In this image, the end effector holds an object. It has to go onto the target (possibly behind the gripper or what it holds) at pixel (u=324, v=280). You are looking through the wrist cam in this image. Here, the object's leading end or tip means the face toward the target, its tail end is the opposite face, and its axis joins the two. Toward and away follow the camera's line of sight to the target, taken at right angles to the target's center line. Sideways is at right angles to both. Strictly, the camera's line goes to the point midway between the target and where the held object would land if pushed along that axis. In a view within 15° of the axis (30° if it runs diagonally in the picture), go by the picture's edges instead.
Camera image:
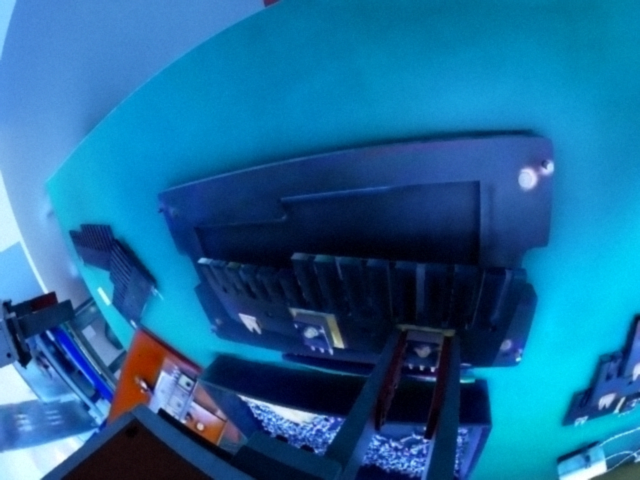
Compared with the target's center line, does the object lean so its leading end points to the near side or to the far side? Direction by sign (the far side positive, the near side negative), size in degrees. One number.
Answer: -11

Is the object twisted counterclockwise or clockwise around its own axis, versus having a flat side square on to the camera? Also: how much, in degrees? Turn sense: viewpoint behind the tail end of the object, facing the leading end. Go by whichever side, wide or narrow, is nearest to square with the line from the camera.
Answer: 26° counterclockwise

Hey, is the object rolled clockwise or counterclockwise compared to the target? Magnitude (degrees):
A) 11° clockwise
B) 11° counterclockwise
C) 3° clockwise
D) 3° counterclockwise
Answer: C

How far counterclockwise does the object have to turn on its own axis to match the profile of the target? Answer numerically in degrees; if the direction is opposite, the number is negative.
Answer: 3
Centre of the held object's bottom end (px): (336, 308)
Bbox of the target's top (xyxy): [156, 136, 553, 366]
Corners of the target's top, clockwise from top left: (156, 193), (553, 136), (518, 366), (217, 338)
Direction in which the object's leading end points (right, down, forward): [0.38, -0.59, 0.71]
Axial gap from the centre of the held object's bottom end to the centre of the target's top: 13 mm
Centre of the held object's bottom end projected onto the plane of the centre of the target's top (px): (344, 291)
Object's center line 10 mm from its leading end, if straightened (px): (328, 322)
